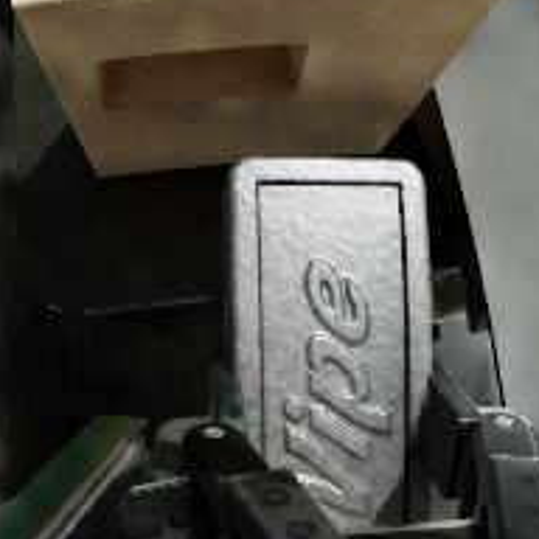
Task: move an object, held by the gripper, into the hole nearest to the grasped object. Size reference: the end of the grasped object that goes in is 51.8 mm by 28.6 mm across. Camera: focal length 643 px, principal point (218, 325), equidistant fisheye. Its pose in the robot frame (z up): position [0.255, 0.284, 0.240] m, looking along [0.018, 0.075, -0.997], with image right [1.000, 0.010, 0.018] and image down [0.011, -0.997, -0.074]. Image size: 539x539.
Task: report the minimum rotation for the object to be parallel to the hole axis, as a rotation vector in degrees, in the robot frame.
[-2, 0, 5]
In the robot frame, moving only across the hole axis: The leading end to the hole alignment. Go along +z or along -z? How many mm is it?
+z, 16.8 mm
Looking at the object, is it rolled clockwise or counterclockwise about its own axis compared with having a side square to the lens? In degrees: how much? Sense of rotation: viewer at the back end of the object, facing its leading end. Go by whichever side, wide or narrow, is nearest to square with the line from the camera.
clockwise, 10°
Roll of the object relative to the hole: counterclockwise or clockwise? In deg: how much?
counterclockwise, 1°
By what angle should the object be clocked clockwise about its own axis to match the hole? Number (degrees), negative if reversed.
1
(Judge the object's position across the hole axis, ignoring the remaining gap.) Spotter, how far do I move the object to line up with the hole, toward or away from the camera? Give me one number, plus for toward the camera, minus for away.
+20.5 mm
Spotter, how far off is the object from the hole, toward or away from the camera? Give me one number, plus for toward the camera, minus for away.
-20.5 mm
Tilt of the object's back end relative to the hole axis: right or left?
left
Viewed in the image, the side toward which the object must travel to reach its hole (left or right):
Left
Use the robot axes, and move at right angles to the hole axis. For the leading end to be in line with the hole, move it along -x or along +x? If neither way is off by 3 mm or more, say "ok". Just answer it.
-x
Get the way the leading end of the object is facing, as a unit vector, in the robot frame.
[-0.03, 1.00, 0.03]
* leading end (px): (318, 167)
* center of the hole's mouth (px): (200, 77)
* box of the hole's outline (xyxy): [87, 43, 312, 111]
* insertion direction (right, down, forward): [-0.11, -0.99, 0.07]
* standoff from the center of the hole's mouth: 21.3 mm
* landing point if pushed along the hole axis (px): (307, 96)
